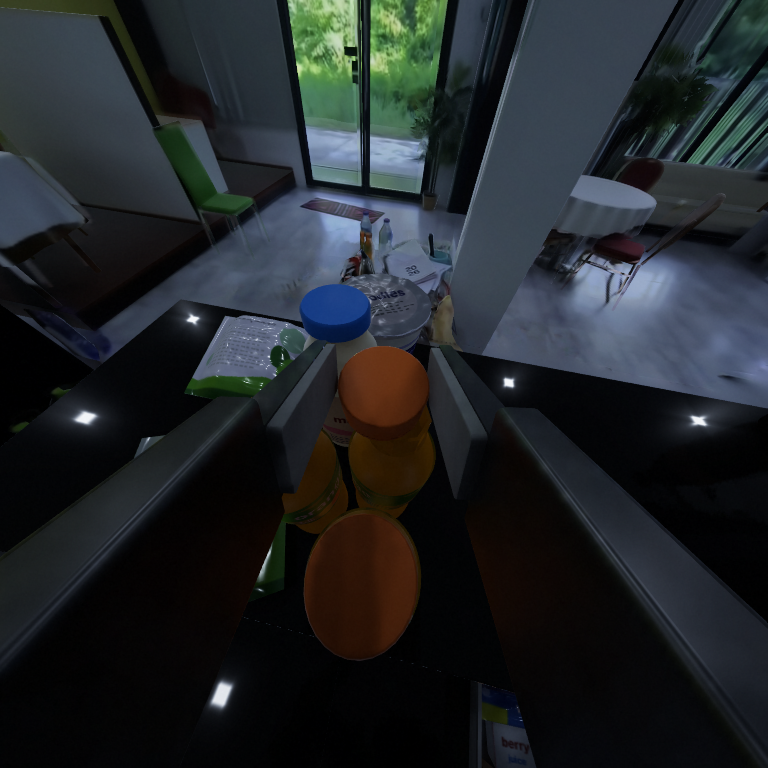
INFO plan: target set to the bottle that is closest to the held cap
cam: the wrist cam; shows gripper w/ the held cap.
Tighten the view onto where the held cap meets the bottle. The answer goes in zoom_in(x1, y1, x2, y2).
zoom_in(280, 320, 430, 470)
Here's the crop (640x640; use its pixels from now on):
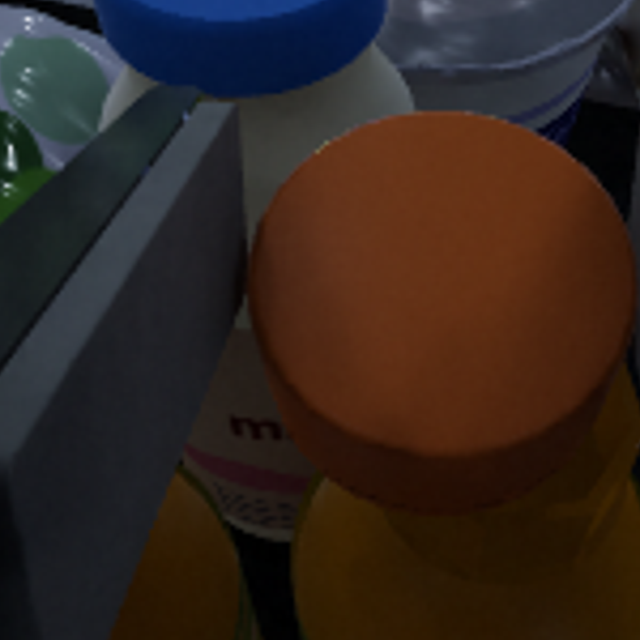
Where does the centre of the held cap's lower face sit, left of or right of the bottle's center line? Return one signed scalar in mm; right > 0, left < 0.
-8
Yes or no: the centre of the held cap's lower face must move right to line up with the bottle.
yes
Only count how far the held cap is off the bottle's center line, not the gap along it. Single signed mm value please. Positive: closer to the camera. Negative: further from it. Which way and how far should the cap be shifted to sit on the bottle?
1
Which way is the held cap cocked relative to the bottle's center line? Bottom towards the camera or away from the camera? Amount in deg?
away, 10 degrees
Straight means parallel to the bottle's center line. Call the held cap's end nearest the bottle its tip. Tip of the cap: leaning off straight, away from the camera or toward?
Away
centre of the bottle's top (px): [511, 401]
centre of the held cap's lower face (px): [438, 349]
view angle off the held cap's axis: 22 degrees
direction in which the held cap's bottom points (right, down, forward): [-0.03, 0.44, 0.90]
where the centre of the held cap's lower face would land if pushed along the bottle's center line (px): [435, 376]
